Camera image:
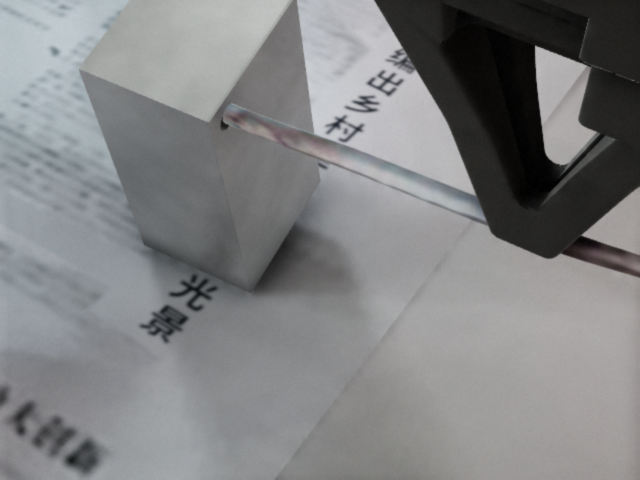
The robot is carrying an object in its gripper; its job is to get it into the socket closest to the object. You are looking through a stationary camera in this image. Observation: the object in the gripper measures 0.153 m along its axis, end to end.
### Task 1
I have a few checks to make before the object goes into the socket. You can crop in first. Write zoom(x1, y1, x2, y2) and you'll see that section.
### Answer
zoom(190, 60, 310, 180)
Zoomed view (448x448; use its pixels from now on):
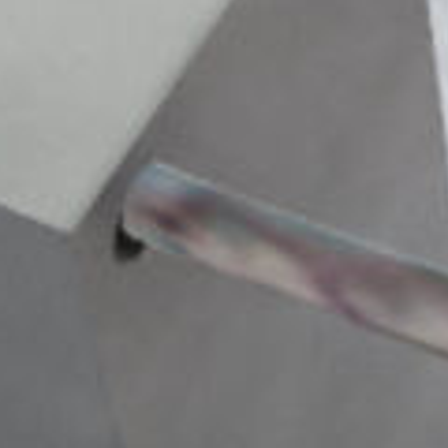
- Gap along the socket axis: 1 mm
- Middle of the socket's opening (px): (138, 220)
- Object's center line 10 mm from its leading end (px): (282, 251)
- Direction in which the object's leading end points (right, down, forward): [-0.87, -0.34, 0.34]
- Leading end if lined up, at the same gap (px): (156, 227)
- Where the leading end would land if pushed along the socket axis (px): (123, 191)
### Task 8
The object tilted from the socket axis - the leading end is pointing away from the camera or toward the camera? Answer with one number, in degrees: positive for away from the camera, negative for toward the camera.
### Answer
3
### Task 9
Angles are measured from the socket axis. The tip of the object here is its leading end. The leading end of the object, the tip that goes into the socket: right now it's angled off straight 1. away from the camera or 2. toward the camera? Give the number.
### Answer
1
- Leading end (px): (141, 199)
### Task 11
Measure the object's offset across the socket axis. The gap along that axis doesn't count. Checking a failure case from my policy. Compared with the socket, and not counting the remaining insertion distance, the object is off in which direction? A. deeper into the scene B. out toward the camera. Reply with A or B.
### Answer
B
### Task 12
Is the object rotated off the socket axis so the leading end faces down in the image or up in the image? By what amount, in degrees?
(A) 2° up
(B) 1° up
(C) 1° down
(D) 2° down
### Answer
D
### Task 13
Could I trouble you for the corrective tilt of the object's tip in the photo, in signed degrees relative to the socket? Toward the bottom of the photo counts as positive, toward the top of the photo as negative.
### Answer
-2°
